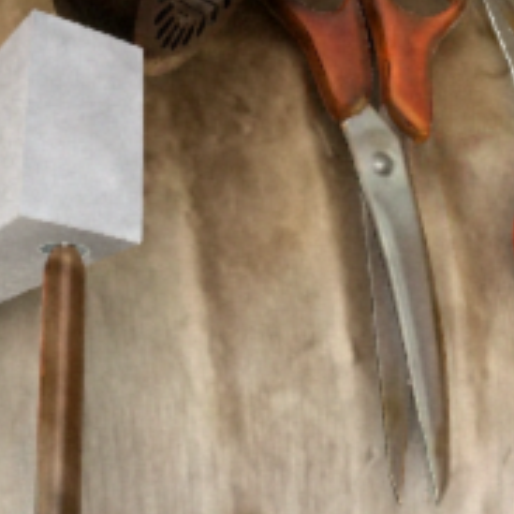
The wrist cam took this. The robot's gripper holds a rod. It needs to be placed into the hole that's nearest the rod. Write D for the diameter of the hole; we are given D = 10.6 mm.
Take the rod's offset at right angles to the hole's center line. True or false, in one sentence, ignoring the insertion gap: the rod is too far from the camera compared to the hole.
False, it is not too far from the camera.

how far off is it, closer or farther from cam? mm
closer, 7.8 mm

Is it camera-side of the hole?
Yes.

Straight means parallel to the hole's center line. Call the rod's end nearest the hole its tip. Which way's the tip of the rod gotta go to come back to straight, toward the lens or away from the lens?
Toward
